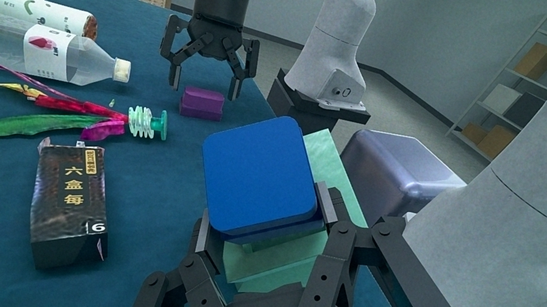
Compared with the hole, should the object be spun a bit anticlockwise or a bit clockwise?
anticlockwise
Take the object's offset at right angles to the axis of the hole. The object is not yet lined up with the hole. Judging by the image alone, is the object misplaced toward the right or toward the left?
Toward the left
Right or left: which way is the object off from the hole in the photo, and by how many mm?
Left, 1.3 mm
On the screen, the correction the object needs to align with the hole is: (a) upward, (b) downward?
(b) downward
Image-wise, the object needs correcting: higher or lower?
Lower
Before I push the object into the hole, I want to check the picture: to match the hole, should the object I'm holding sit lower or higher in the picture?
lower
